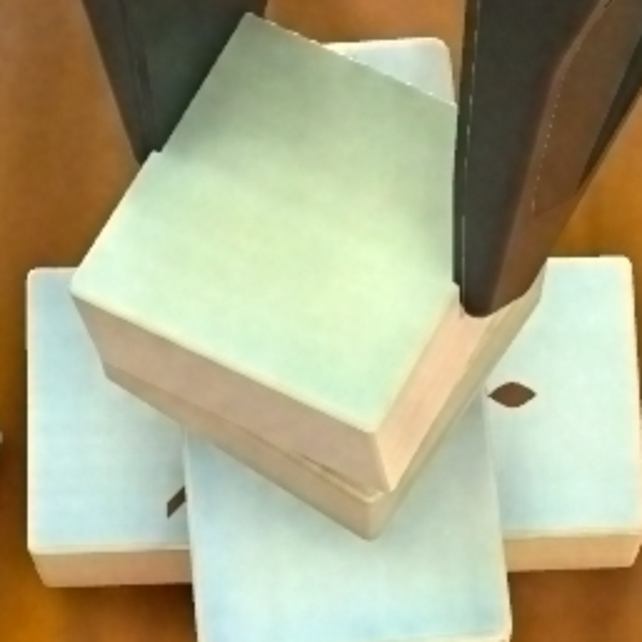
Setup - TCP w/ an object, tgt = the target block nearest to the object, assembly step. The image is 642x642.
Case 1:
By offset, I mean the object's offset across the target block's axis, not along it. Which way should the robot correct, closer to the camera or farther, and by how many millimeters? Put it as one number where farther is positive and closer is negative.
+3 mm

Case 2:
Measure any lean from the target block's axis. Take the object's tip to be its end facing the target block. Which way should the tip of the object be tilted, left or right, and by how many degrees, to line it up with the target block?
Left, 6 degrees

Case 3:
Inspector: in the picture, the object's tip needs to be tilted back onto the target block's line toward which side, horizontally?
Left

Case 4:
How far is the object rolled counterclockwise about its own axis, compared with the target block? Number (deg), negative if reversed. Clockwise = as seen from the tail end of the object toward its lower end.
4

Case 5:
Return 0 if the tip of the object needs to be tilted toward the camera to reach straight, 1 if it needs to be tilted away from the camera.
1
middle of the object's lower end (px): [326, 288]
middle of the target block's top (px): [324, 282]
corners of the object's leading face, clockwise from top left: [264, 89], [550, 218], [390, 498], [96, 359]
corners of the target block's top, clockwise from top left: [272, 65], [557, 238], [377, 507], [83, 326]
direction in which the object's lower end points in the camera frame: [-0.01, 0.36, 0.93]
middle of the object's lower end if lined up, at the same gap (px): [323, 255]
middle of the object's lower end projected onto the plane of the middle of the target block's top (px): [326, 313]
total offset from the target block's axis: 3 mm
